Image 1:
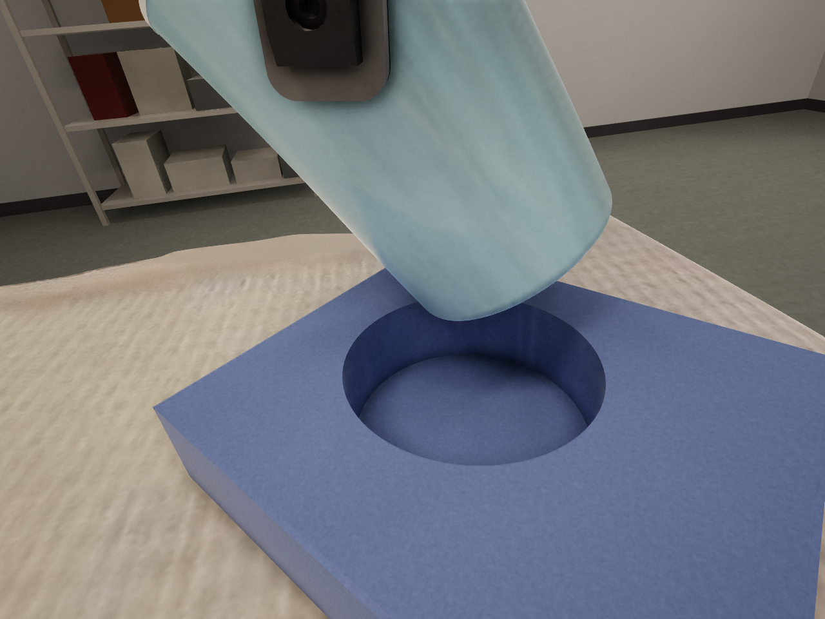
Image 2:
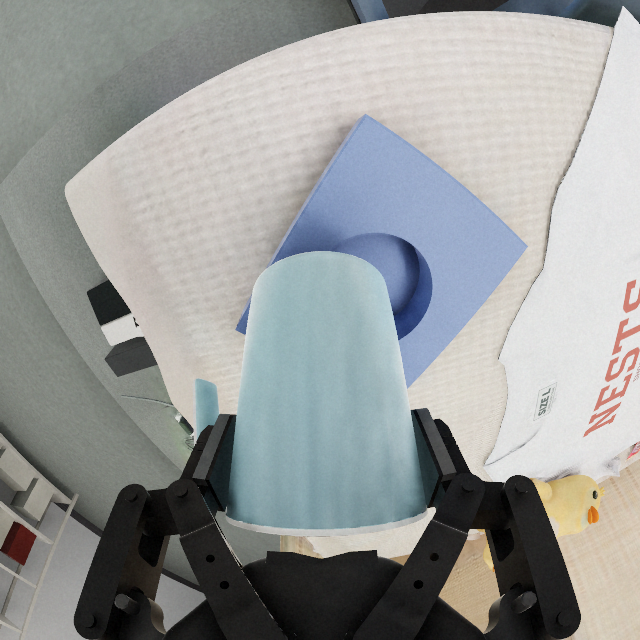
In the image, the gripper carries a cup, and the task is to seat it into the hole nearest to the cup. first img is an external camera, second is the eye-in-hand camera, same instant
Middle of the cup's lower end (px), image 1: (512,254)
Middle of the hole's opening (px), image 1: (468,360)
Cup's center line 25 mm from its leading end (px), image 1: (469,191)
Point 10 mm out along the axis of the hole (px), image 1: (468,333)
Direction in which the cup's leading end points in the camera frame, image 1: [0.60, 0.70, 0.39]
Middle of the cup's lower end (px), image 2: (319,289)
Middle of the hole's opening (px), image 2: (371,295)
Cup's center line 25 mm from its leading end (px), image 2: (320,335)
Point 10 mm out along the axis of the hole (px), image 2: (373,303)
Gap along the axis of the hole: 0.0198 m
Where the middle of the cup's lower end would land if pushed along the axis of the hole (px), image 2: (318,274)
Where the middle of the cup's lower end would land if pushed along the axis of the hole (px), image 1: (510,306)
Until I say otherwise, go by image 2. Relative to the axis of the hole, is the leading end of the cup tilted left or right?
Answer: Right
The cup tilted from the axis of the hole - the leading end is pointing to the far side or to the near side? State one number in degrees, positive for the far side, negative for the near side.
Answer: -32
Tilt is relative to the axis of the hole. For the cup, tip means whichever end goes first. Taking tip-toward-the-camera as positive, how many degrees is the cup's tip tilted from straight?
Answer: 32 degrees
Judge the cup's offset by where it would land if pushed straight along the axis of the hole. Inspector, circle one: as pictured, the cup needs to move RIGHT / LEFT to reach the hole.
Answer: Right
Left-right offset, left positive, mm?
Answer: 26.4 mm
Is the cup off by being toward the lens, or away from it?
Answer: Toward the lens, 19.1 mm.
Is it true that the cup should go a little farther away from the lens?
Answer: Yes
